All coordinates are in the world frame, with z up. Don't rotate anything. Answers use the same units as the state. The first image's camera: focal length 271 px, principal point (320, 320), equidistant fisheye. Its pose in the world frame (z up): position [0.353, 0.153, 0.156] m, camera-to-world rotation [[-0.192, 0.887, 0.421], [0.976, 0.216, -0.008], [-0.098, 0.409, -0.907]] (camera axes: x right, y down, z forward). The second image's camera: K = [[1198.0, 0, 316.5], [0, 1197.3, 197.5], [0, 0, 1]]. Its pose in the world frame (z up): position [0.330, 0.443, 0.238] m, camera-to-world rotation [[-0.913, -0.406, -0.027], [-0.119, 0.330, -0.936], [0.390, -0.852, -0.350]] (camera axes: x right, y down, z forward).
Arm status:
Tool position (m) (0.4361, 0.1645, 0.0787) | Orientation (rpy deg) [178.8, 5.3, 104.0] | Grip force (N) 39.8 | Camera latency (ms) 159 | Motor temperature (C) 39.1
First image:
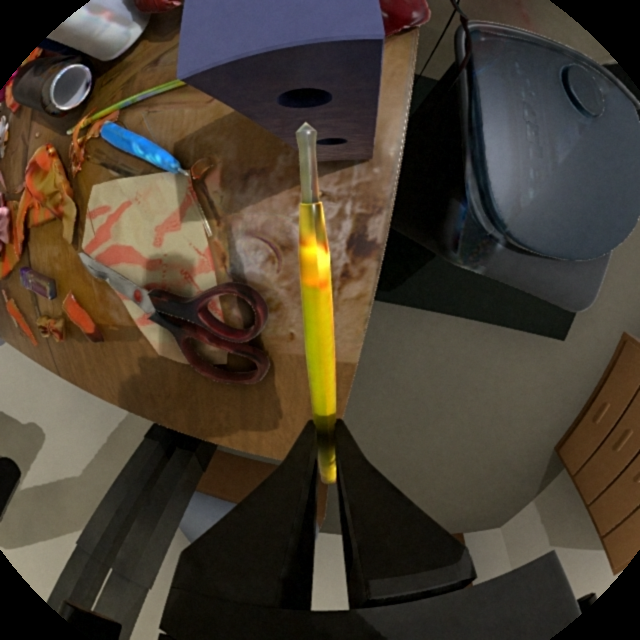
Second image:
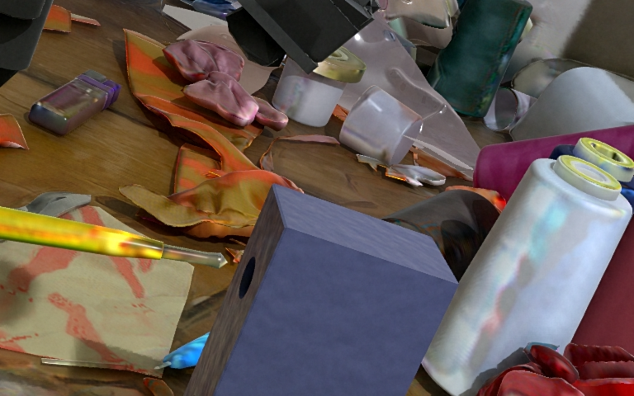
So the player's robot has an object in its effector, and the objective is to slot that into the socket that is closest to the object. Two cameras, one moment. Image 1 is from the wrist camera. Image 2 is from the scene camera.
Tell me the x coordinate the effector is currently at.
0.4361
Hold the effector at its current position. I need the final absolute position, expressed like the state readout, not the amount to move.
(0.4361, 0.1645, 0.0787)
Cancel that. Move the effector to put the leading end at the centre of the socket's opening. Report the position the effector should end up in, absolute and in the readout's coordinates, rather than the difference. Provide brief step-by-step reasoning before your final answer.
Now at (0.4361, 0.1645, 0.0787)
Move by (-0.0066, -0.0020, -0.0028)
x: 0.4361 - 0.0066 = 0.4295
y: 0.1645 - 0.0020 = 0.1625
z: 0.0787 - 0.0028 = 0.0759
So: (0.4295, 0.1625, 0.0759)
